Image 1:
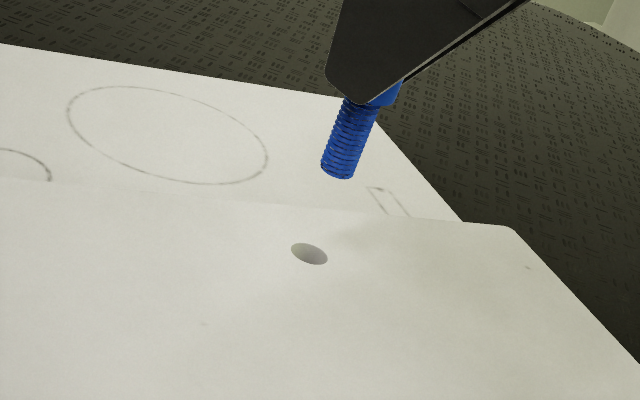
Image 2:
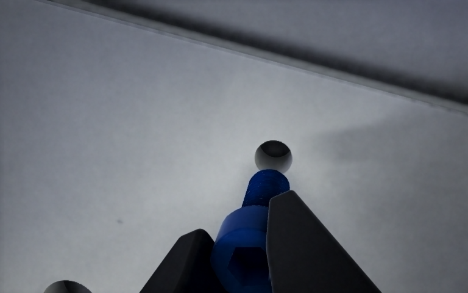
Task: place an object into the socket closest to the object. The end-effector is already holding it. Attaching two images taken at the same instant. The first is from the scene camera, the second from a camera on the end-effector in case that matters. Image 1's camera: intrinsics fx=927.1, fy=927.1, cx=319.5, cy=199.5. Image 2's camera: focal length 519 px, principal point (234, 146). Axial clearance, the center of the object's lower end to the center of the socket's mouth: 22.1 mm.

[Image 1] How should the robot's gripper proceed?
Tilt the object's tail end 4° farther from the camera, pivoting on its leading end. Move the object 1 mm right and 1 mm closer to the camera. Then guide it straight in.
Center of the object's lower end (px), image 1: (336, 169)
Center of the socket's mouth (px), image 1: (309, 253)
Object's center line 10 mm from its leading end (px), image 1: (350, 131)
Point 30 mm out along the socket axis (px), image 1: (350, 142)
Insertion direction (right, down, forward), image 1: [-0.31, 0.85, 0.43]
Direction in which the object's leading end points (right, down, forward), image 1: [-0.31, 0.81, 0.49]
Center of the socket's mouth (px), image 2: (273, 158)
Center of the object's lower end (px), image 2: (269, 186)
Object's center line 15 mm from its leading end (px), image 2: (261, 223)
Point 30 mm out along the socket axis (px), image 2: (265, 210)
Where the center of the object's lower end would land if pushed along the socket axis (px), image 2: (274, 152)
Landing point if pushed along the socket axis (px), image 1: (306, 249)
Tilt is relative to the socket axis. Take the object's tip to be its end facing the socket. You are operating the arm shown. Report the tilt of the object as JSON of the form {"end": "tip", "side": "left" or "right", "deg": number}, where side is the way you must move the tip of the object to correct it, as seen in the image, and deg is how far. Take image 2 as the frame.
{"end": "tip", "side": "left", "deg": 2}
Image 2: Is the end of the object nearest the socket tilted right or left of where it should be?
right
